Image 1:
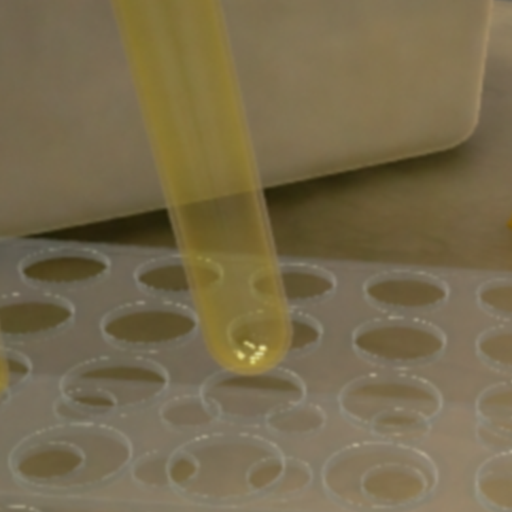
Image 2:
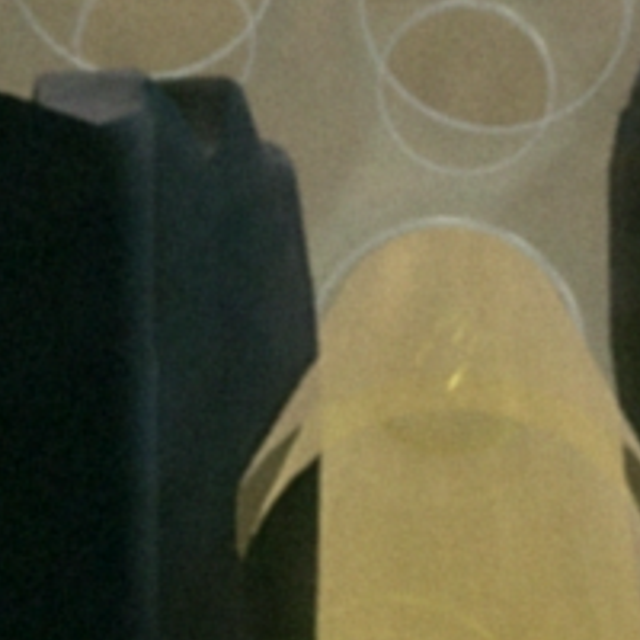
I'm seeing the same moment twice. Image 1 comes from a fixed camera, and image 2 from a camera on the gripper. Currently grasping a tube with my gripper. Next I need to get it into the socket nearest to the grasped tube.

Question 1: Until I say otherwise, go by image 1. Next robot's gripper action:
Tilt the tube's upper end 10 degrees right and 4 degrees toward the camera, pivoting on its leading end. Move the tube 0.7 mm left. Then guide it straight in.
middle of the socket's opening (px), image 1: (253, 389)
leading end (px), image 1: (257, 370)
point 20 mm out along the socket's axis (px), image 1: (246, 250)
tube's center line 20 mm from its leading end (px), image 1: (222, 226)
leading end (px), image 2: (448, 339)
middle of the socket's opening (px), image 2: (446, 358)
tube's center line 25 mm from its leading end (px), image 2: (448, 396)
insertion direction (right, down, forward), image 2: [-0.07, 0.25, 0.97]
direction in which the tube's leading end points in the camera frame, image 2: [-0.02, 0.07, 1.00]
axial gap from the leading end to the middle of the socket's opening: 3.0 mm
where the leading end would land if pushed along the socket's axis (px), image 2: (445, 344)
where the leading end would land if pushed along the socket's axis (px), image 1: (258, 389)
